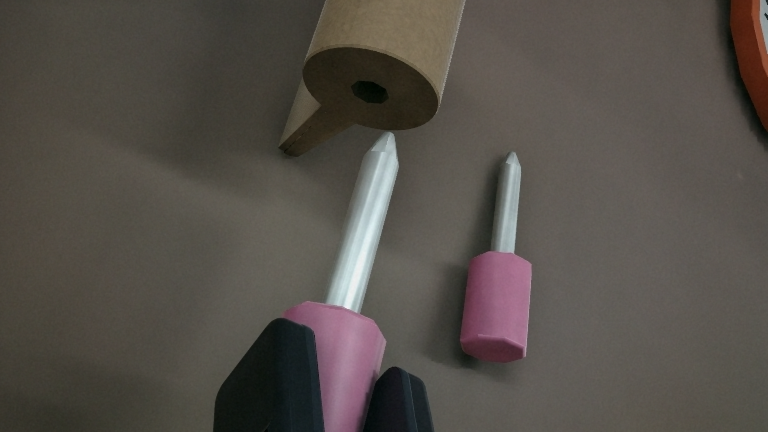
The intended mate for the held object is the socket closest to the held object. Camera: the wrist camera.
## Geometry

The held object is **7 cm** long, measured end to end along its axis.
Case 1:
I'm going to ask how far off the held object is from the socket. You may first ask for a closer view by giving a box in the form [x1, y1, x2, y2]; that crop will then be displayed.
[350, 50, 560, 260]
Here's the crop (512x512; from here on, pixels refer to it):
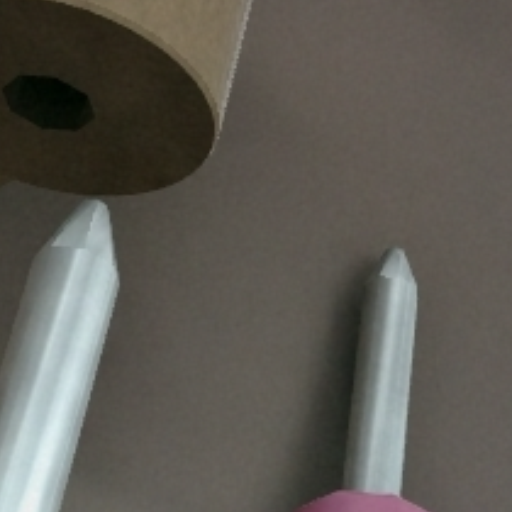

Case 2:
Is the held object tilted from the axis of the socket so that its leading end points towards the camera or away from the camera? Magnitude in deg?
5° away

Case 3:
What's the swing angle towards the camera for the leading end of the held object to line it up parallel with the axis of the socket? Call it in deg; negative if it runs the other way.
+5
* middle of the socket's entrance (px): (48, 103)
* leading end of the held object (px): (95, 205)
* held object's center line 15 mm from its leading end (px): (53, 351)
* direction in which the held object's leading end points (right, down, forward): [0.23, -0.86, 0.46]
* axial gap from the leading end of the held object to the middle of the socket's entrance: 8.4 mm
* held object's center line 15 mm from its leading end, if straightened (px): (52, 359)
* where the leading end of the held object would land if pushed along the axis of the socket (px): (117, 124)
